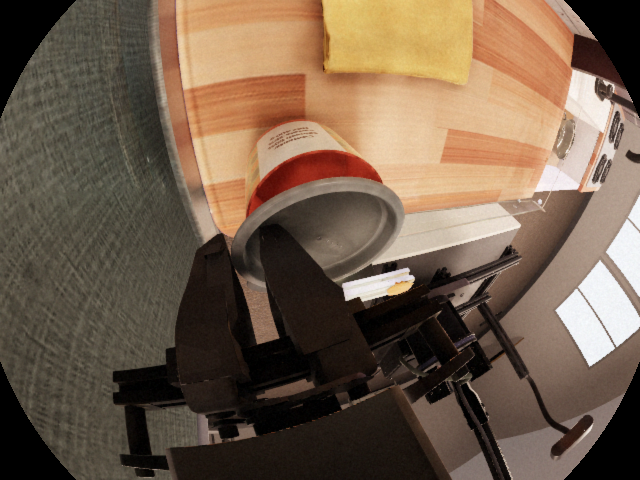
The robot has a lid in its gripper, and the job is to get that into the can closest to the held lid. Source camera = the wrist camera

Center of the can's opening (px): x=320, y=219
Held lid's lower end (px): x=318, y=236
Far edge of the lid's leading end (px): x=332, y=264
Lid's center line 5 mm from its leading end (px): x=322, y=246
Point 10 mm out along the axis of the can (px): x=326, y=234
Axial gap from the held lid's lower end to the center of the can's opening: 12.9 mm
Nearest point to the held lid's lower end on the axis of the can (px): x=328, y=238
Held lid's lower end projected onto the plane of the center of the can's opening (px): x=310, y=216

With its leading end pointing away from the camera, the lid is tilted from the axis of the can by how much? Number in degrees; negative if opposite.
-13.0

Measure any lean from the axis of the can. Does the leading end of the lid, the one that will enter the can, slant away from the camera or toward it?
toward

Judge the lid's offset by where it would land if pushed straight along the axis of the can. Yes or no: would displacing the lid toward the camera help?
No
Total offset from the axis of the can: 4.8 mm
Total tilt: 13.3°
